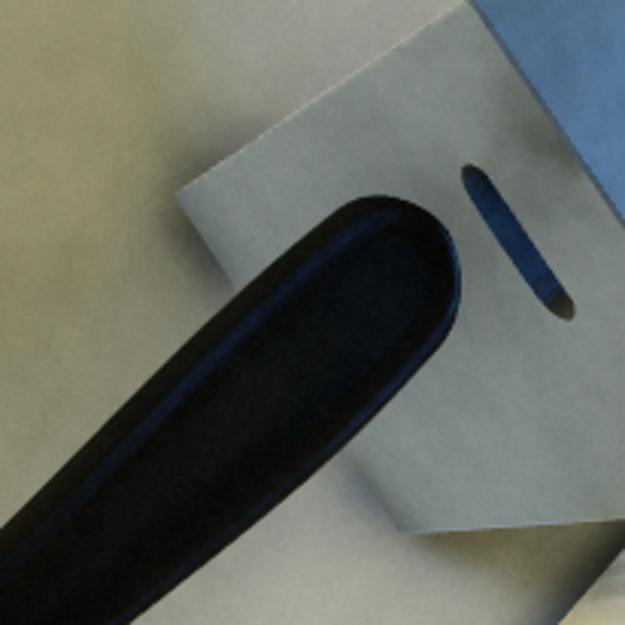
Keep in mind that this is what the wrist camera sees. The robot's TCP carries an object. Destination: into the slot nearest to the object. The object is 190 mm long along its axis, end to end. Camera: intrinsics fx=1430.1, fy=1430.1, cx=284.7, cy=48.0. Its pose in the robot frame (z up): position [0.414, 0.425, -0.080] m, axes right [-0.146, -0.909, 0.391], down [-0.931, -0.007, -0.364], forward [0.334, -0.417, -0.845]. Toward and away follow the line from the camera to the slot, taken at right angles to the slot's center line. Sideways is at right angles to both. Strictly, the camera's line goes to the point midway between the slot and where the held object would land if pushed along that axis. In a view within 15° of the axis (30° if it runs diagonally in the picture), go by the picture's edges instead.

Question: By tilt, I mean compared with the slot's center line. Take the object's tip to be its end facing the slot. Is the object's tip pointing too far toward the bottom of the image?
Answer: No

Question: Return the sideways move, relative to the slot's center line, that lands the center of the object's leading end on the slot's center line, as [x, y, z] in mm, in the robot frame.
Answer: [-5.9, -3.4, 0.6]

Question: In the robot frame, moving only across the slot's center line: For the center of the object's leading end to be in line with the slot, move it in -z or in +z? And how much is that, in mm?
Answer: +z, 0.6 mm

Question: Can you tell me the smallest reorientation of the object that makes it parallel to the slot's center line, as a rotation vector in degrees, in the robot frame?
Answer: [1, 0, -4]

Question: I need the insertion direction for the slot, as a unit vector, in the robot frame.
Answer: [0.50, -0.87, 0.00]

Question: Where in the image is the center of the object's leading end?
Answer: (439, 228)

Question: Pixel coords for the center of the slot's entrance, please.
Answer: (516, 243)

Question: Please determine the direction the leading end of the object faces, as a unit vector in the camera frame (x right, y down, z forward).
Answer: [0.68, -0.51, 0.52]

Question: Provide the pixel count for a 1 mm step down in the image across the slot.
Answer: 8.7

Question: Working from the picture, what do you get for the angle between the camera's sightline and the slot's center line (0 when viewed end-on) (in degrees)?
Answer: 55°

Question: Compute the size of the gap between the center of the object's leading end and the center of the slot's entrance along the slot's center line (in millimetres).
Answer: 7.1 mm

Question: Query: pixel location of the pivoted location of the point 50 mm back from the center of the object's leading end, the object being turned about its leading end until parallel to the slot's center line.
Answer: (102, 496)

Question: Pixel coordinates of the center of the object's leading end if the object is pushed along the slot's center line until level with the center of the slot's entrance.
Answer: (479, 197)
